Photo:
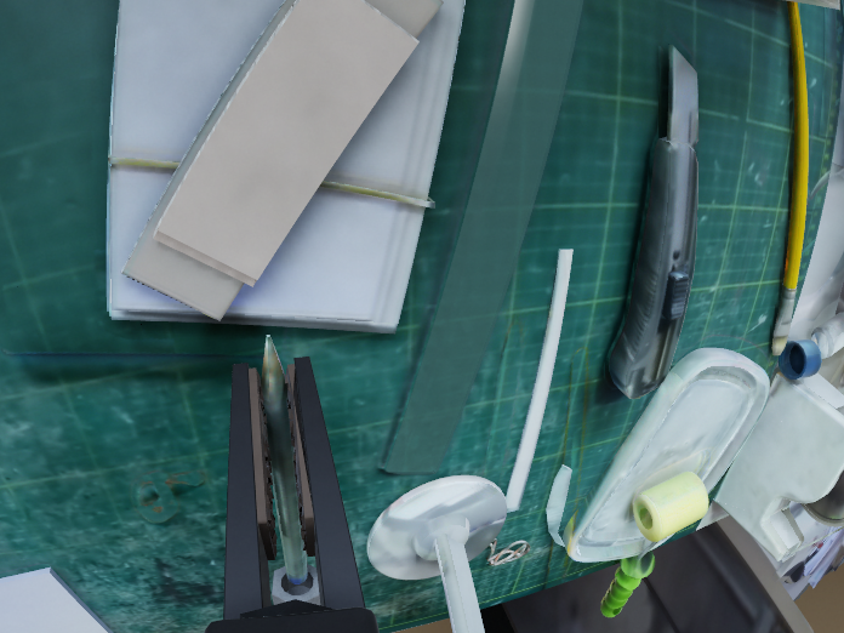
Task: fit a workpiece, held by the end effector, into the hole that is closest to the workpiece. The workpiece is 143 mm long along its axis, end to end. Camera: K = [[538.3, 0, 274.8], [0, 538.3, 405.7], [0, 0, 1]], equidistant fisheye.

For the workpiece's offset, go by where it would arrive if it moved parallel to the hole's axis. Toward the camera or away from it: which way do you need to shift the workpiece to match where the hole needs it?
Toward
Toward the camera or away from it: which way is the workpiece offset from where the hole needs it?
Away
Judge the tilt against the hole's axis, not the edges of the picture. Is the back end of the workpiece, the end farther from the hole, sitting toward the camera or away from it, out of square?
Toward the camera
